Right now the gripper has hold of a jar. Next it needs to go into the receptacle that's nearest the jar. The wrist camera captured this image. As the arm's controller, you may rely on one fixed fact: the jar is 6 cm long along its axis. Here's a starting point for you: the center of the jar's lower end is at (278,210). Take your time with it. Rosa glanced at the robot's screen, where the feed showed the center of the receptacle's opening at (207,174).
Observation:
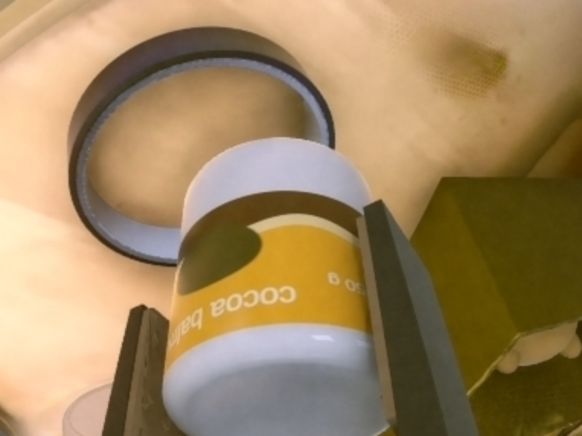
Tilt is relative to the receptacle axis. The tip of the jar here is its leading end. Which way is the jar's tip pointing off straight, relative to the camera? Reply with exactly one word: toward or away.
away
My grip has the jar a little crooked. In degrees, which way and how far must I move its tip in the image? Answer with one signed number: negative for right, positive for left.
15°
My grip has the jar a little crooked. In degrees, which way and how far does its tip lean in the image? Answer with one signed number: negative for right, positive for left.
-15°
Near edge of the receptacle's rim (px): (165,77)
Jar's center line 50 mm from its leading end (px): (287,374)
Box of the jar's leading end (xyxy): [184, 135, 370, 271]
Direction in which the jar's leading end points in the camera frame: [-0.04, -0.68, 0.73]
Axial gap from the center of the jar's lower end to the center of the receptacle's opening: 21 mm
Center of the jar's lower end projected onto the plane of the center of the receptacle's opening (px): (256,161)
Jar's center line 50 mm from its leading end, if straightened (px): (348,365)
